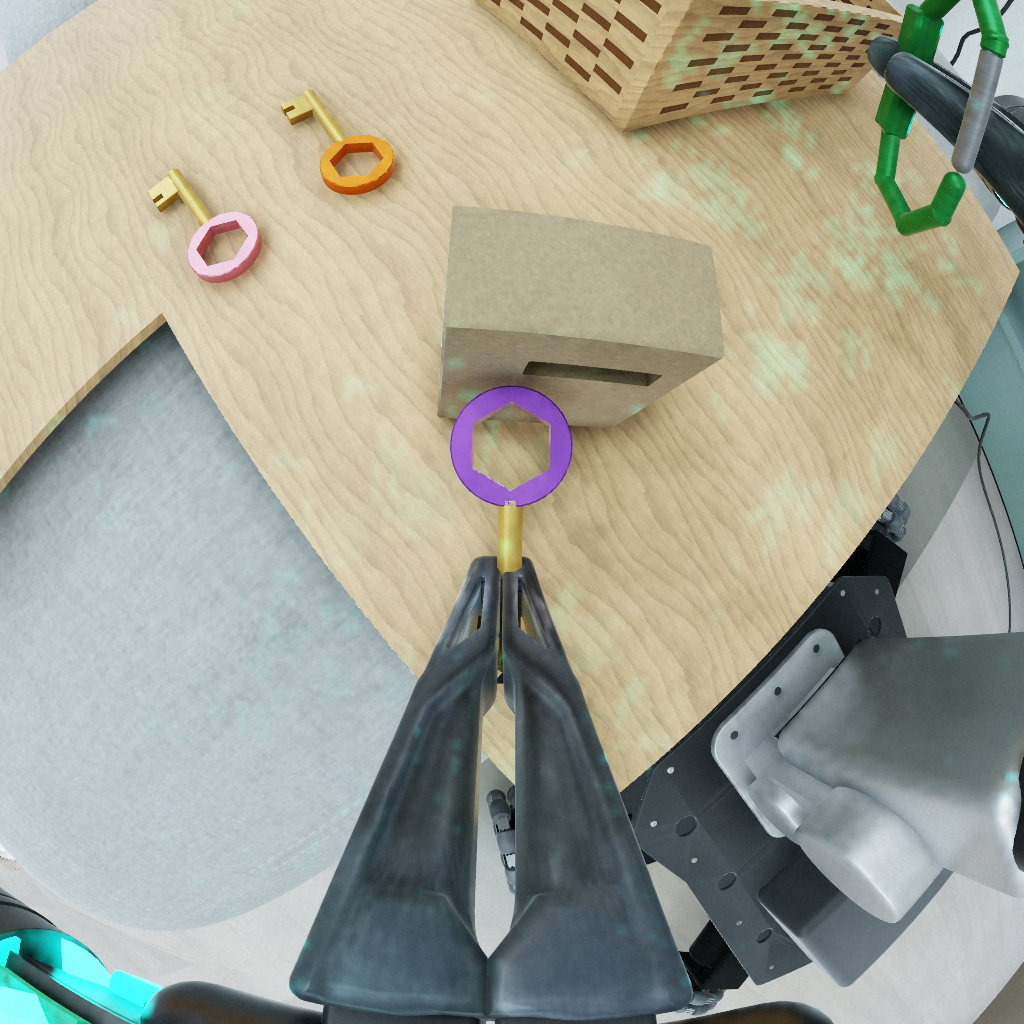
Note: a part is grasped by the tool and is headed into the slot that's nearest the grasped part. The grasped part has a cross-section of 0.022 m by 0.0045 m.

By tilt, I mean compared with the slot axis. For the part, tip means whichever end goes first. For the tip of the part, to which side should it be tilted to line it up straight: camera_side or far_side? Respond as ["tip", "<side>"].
["tip", "far_side"]
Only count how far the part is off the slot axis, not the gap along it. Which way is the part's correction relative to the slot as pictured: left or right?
Right
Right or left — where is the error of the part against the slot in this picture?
Left
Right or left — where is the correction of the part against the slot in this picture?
Right
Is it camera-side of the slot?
No.
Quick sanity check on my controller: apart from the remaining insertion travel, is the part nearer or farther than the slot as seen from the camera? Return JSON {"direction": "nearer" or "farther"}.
{"direction": "farther"}
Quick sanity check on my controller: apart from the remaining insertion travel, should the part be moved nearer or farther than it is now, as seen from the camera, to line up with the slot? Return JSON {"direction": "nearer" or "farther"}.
{"direction": "nearer"}
